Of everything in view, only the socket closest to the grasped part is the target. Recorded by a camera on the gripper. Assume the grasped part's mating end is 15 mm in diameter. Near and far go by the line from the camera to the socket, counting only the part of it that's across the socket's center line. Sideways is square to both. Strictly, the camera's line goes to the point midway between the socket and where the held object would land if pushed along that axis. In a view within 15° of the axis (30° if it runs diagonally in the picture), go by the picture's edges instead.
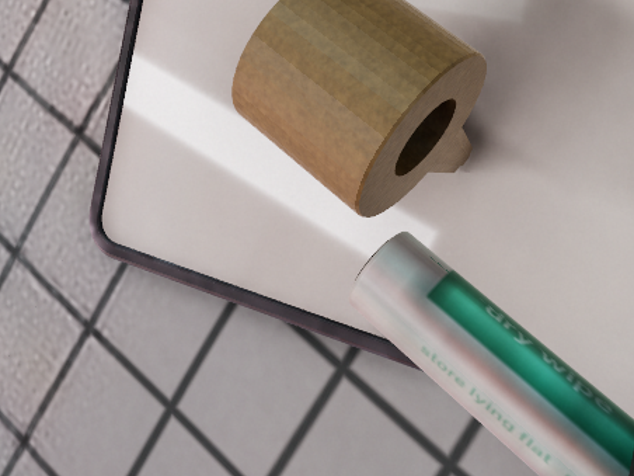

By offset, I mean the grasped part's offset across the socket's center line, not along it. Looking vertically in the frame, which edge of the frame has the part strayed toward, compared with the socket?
The bottom edge
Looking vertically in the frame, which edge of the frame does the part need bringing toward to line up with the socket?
The top edge
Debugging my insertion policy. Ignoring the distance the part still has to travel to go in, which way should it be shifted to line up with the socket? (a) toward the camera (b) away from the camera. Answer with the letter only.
b
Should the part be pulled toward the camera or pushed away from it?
pushed
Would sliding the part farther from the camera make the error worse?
No
